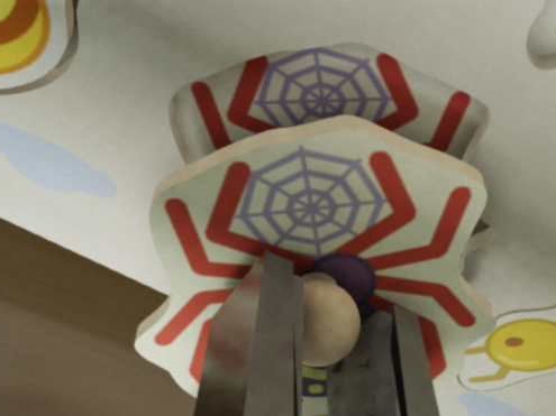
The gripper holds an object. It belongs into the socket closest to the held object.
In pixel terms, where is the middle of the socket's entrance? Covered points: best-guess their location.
(320,202)

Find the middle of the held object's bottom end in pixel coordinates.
(312,290)

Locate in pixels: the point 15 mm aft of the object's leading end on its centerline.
(313,363)

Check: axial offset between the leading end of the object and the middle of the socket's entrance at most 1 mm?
no

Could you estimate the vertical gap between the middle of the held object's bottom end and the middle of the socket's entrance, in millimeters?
16.5 mm

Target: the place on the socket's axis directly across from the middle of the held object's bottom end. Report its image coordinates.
(310,281)

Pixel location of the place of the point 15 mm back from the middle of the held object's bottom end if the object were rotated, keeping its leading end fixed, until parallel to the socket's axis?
(302,372)

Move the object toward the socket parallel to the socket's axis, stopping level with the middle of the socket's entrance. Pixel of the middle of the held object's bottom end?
(321,212)

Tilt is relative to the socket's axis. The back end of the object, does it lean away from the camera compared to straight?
No

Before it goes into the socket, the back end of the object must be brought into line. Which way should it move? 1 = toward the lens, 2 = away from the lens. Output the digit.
2

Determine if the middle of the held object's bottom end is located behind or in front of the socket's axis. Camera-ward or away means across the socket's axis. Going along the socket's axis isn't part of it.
behind

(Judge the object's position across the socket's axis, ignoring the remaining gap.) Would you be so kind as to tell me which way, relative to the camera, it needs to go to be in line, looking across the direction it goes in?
Toward the camera

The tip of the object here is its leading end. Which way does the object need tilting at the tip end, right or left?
Right

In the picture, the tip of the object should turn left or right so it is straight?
right

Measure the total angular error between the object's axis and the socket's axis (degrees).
11.3 degrees
